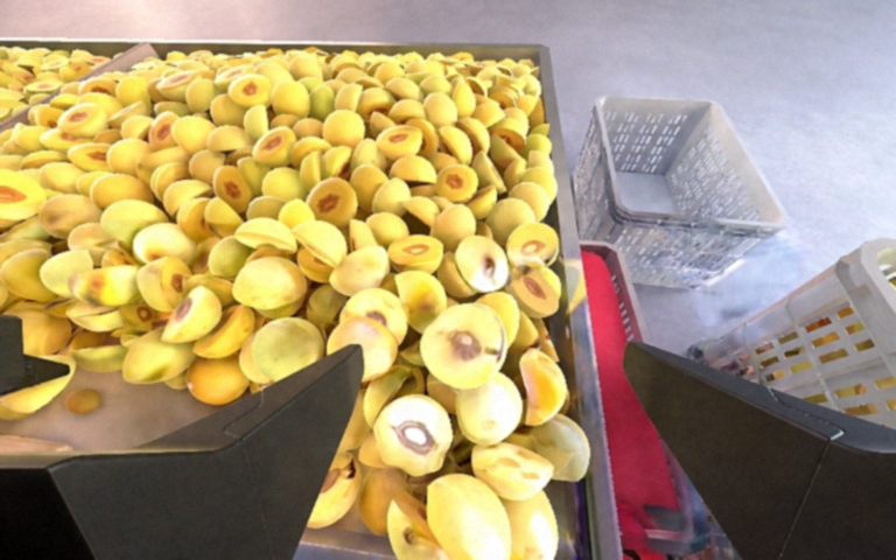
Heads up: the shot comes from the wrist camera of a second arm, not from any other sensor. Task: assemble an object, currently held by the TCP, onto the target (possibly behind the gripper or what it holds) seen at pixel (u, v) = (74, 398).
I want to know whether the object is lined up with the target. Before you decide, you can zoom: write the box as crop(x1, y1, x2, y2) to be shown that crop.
crop(0, 280, 160, 440)
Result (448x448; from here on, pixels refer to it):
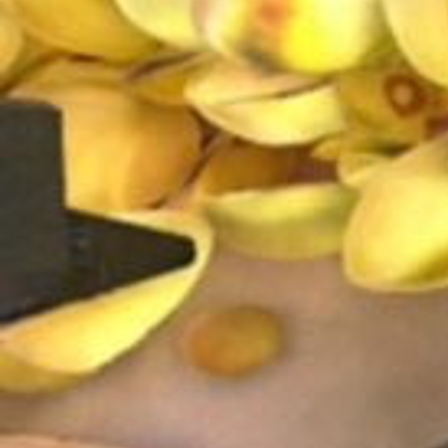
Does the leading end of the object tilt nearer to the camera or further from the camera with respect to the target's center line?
nearer
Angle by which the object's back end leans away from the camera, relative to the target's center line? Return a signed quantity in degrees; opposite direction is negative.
+14.2
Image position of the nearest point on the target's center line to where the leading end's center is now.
(112, 311)
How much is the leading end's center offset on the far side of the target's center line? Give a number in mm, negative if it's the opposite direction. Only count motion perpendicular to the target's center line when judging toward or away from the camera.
-1.0
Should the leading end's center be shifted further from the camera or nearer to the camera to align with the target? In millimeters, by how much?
further, 1.0 mm
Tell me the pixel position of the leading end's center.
(134, 289)
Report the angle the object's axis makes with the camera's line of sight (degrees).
68.5°
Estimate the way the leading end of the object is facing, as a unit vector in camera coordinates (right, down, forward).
[0.27, 0.57, 0.77]
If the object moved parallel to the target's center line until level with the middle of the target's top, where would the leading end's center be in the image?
(228, 311)
